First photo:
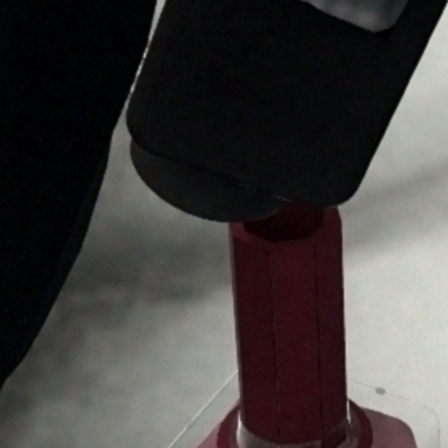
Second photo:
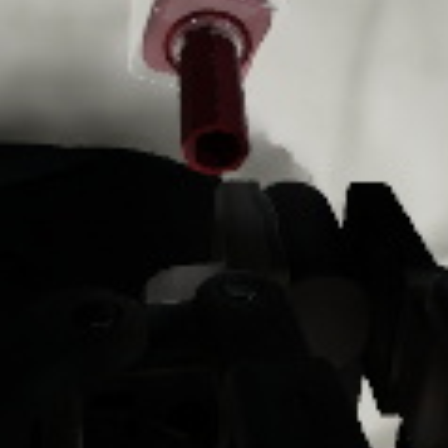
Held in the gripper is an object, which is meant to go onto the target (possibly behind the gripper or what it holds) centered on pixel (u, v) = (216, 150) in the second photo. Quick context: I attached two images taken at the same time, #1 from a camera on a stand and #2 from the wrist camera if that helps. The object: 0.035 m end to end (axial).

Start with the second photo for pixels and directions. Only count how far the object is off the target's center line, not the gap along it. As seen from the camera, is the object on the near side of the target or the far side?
far
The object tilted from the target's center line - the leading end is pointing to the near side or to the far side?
far side
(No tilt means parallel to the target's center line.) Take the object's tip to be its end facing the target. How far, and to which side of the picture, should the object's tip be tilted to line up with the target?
4° to the right
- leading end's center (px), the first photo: [211, 166]
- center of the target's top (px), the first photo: [284, 215]
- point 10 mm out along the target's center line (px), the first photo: [280, 139]
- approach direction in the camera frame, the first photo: [0.00, 0.86, 0.52]
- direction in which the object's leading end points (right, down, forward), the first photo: [-0.33, 0.77, 0.55]
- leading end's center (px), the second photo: [287, 224]
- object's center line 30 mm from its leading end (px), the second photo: [316, 309]
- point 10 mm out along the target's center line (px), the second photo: [219, 188]
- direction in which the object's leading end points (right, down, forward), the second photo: [0.06, -0.34, 0.94]
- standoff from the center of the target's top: 14.4 mm
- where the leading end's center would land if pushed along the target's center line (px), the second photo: [279, 168]
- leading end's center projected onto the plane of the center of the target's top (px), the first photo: [219, 280]
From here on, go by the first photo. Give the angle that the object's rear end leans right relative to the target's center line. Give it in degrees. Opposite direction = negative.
19
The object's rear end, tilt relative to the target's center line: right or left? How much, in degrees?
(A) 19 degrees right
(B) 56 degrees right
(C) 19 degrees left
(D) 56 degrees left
A
